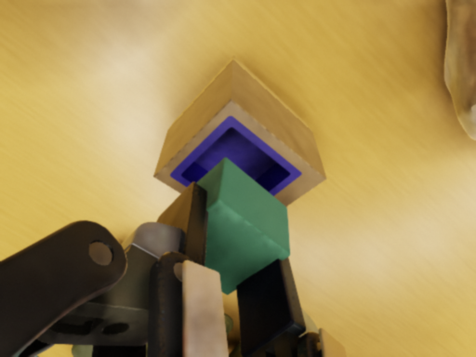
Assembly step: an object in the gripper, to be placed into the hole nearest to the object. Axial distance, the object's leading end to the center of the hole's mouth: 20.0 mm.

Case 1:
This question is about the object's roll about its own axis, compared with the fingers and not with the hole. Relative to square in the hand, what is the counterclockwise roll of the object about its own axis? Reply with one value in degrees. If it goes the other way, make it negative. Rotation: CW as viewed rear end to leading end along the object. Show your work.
Across its leading end, its midline runs from (196, 180) to (259, 228)
Square in the fingers, that would run from (195, 182) to (261, 227)
So it's rolled about 2° clockwise
So: -2
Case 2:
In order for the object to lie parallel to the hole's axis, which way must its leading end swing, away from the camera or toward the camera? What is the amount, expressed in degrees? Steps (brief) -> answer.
If it were straight, the object would be seen about 46° from end-on
It's seen about 40° from end-on
Its rear end leans 46 - 40 = 6° toward the camera, so its leading end points away from the camera
So: toward, 6°
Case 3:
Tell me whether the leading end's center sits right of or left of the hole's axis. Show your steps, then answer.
Leading end at (229, 206), hole at (235, 175)
Gap along the axis ≈ 20.0 mm
Pushed straight in, it lands at (230, 174)
Its miss has a component of 5.0 px left
Scale that way ≈ 2.2 px/mm
Offset = 5.0 / 2.2 = 2.3 mm
So: left
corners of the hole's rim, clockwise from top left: (178, 175), (231, 126), (293, 174), (239, 214)
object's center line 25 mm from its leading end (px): (226, 252)
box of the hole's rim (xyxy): [178, 126, 293, 214]
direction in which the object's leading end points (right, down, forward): [0.03, -0.58, 0.81]
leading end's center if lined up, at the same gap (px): (235, 206)
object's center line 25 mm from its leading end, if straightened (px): (227, 257)
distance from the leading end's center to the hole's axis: 2.3 mm
